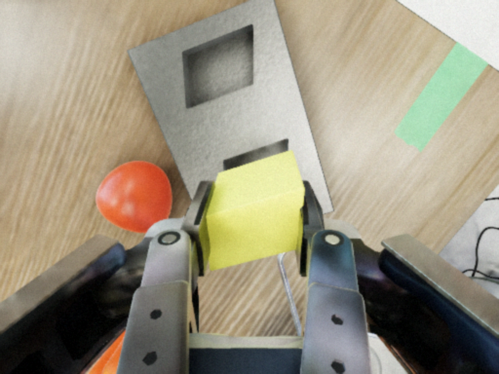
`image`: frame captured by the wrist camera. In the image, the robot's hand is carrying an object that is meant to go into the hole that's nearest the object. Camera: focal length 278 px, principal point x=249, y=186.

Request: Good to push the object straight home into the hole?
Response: No. Swing the object's tail end 11° up in the image, pivoting on its leading end. Then push it straight in.
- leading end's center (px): x=254, y=186
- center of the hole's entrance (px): x=255, y=173
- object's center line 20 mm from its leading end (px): x=253, y=206
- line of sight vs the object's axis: 27°
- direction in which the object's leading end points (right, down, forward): [0.03, -0.46, 0.89]
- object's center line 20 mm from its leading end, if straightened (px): x=254, y=198
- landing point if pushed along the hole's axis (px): x=254, y=174
